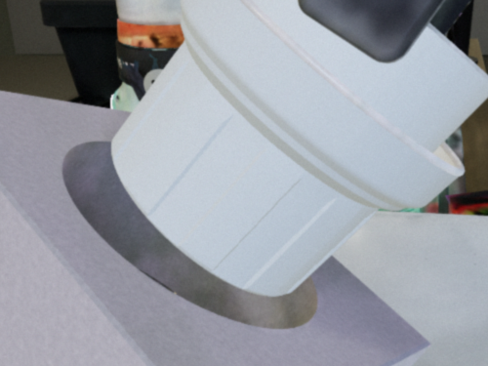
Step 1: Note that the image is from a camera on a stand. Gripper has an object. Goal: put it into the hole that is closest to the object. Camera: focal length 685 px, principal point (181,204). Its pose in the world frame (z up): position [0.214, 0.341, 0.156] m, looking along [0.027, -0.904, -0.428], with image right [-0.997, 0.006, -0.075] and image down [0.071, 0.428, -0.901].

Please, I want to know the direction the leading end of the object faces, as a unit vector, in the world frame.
[0.66, -0.04, -0.75]

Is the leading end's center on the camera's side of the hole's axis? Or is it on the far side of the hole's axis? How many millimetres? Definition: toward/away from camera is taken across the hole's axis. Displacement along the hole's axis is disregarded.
0 mm

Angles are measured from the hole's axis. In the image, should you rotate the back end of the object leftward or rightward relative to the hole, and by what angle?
Leftward, 7.8°

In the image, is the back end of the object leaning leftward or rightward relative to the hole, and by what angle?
Rightward, 7.8°

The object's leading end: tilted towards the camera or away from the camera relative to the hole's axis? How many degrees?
away, 0.2°

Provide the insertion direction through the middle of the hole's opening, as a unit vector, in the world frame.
[0.56, 0.00, -0.83]

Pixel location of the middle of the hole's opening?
(195,225)

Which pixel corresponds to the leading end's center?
(205,210)

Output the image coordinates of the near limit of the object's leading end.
(177,252)

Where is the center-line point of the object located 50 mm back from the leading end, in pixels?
(344,51)

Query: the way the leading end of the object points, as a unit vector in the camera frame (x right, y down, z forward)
[-0.60, 0.70, 0.37]

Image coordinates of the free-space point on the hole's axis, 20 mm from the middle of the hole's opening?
(237,160)

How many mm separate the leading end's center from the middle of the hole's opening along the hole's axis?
5 mm

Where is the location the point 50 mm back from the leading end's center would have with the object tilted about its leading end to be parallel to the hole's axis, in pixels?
(319,33)

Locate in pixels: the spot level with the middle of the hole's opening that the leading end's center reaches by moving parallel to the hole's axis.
(195,224)

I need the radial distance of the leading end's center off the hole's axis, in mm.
0 mm
